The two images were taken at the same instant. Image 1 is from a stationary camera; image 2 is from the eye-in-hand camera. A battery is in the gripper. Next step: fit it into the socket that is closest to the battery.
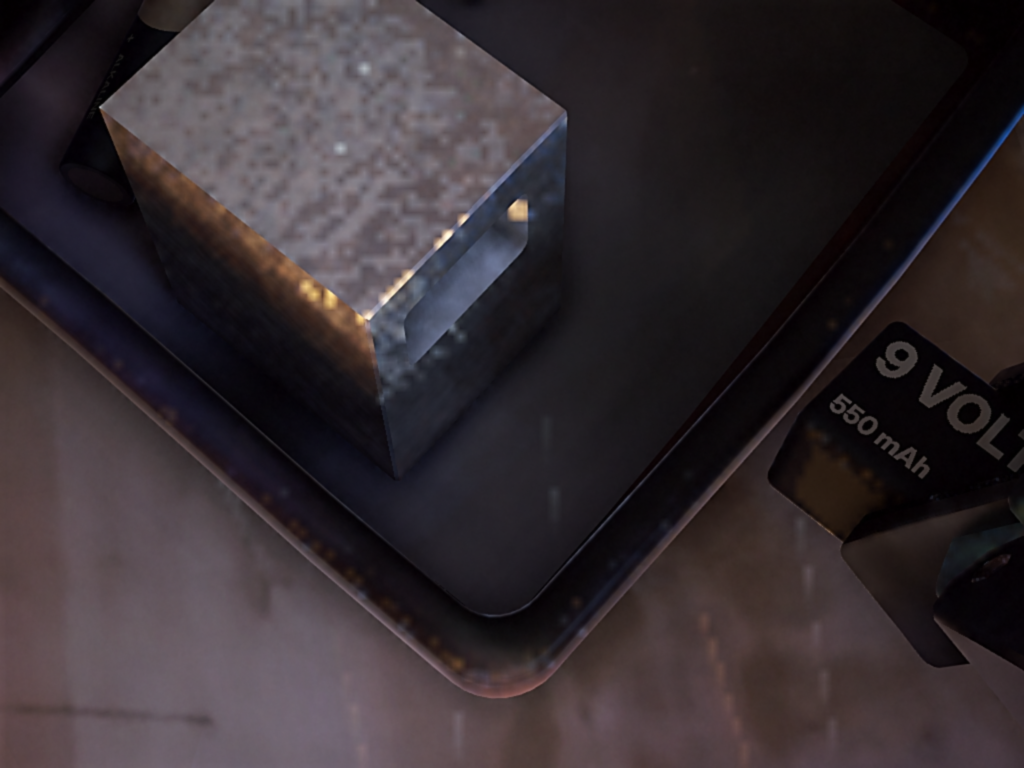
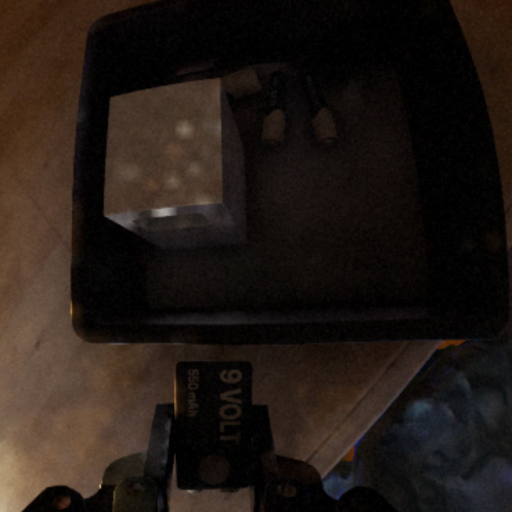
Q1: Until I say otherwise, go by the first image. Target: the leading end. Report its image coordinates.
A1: [828, 397]
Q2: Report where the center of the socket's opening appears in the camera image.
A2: [467, 280]
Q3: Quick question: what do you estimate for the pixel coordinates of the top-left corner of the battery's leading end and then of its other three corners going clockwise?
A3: [794, 412], [898, 311], [859, 382], [758, 482]
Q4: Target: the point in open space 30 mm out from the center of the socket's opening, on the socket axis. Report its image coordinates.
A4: [625, 402]
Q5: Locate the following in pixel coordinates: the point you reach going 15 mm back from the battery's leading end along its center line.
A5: [916, 463]
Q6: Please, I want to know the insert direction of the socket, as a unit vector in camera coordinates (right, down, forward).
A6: [-0.76, -0.60, 0.26]
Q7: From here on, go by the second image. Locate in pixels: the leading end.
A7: [212, 360]
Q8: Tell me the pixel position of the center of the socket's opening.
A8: [172, 222]
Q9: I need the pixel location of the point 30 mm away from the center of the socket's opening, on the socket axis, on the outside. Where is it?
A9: [172, 299]
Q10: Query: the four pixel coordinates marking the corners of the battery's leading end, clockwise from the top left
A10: [175, 359], [244, 359], [253, 361], [175, 361]
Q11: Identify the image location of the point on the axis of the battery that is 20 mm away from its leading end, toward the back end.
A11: [212, 416]
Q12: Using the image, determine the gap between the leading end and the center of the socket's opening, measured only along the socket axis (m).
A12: 0.0525
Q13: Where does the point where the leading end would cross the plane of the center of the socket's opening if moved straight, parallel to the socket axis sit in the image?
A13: [210, 213]
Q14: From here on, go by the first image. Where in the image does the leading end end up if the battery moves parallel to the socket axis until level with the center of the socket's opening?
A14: [540, 181]
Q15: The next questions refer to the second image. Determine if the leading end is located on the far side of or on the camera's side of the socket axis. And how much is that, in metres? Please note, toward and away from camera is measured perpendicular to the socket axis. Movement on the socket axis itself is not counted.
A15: 0.0112 m to the camera's side
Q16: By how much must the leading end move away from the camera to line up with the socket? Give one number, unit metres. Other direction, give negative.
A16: 0.0112
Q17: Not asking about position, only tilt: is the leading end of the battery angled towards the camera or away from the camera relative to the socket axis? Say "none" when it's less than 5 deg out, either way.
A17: none
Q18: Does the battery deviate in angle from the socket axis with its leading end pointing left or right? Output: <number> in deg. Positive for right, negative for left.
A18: 1
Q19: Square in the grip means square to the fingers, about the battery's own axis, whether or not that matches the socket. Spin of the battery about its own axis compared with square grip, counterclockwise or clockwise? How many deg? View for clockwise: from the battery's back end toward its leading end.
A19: 6 deg clockwise
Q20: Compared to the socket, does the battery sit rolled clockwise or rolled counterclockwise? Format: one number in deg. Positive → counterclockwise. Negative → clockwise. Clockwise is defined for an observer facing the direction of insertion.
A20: -18
